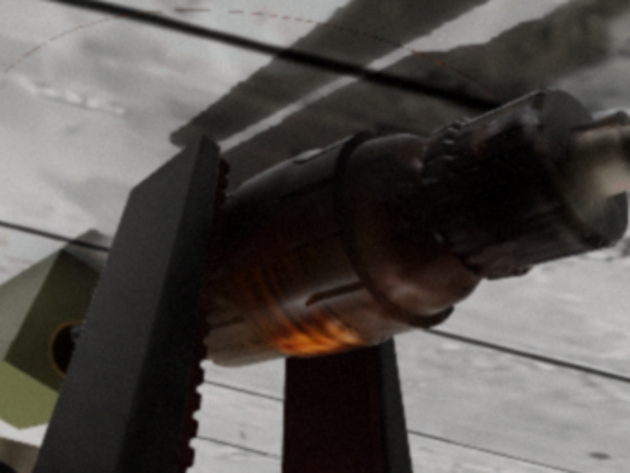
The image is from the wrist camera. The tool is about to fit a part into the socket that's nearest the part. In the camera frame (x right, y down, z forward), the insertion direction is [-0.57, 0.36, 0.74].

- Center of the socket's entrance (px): (76, 350)
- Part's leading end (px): (78, 334)
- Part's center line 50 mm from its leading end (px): (196, 294)
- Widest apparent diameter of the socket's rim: 53 px
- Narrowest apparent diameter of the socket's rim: 47 px
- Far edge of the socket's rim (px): (97, 342)
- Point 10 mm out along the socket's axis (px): (94, 344)
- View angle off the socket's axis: 28°
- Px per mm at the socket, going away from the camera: 3.4
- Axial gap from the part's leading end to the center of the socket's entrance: 4.6 mm
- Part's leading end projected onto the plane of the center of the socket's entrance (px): (70, 337)
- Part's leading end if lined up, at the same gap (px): (84, 347)
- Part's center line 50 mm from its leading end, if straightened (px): (184, 291)

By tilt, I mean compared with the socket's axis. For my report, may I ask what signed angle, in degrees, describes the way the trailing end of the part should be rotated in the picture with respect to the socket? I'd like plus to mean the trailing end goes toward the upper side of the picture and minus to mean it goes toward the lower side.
+2°

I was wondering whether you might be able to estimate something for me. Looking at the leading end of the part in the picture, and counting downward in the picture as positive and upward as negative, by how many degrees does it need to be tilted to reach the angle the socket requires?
+2°

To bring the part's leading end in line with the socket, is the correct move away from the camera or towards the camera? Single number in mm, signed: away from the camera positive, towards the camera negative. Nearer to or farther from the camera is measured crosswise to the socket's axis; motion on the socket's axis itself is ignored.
0.3

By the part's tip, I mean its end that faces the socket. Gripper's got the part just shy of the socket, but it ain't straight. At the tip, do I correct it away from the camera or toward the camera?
Away

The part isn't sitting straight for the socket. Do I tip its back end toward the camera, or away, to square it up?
Toward
